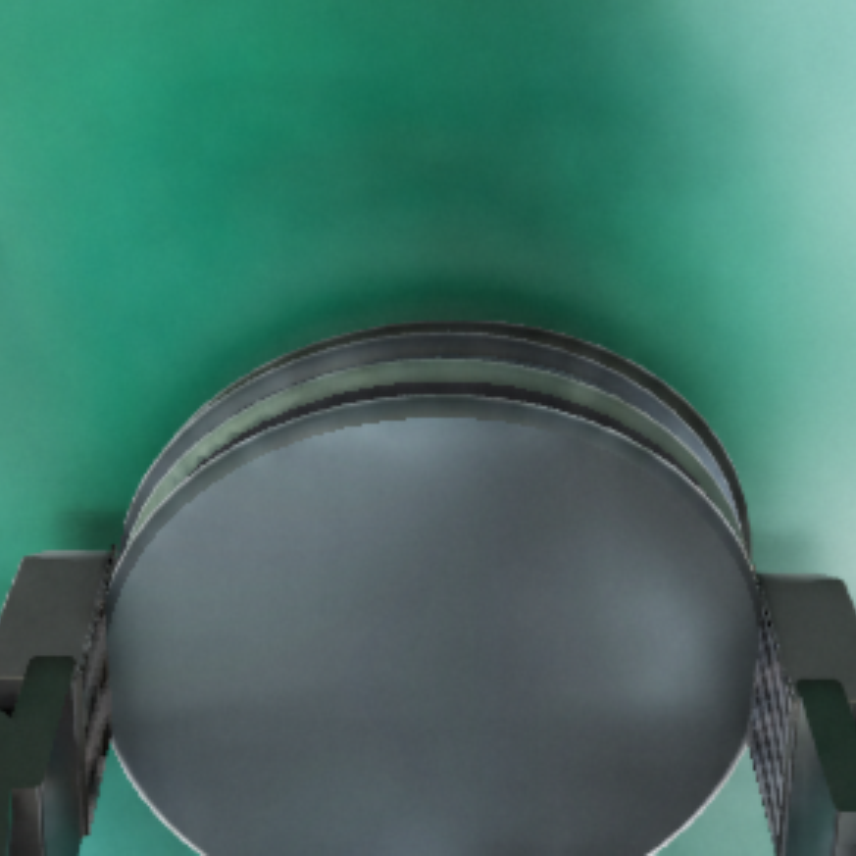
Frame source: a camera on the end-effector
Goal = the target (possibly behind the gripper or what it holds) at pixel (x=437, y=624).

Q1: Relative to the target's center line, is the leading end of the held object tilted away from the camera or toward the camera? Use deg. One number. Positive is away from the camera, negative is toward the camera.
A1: 3
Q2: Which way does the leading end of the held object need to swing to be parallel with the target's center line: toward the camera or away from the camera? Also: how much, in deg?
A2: toward, 3 deg
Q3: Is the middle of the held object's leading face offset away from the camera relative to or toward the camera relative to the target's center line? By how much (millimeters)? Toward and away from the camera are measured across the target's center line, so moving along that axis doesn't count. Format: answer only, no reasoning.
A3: toward, 3 mm
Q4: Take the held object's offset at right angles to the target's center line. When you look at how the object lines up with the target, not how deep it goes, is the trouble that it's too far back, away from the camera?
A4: No
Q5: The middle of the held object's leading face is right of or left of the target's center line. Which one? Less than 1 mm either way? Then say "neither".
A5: neither
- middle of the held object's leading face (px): x=432, y=662
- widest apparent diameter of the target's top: 637 px
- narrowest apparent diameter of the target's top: 463 px
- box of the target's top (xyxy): [119, 373, 755, 837]
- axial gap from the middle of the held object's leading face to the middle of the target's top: 7 mm
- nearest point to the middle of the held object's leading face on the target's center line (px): x=439, y=683
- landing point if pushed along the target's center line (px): x=431, y=604
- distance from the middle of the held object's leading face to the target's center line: 3 mm
